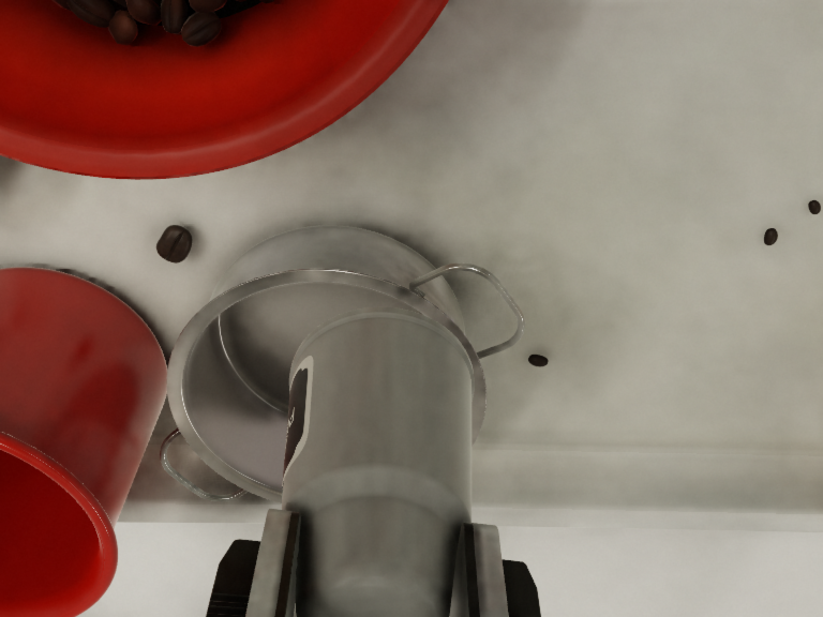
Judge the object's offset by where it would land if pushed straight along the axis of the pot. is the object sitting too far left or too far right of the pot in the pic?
too far right
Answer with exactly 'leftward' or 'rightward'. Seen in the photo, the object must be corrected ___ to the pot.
leftward
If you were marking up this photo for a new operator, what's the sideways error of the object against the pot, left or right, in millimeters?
Right, 14.8 mm
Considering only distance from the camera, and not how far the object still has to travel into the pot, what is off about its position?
It is too close to the camera
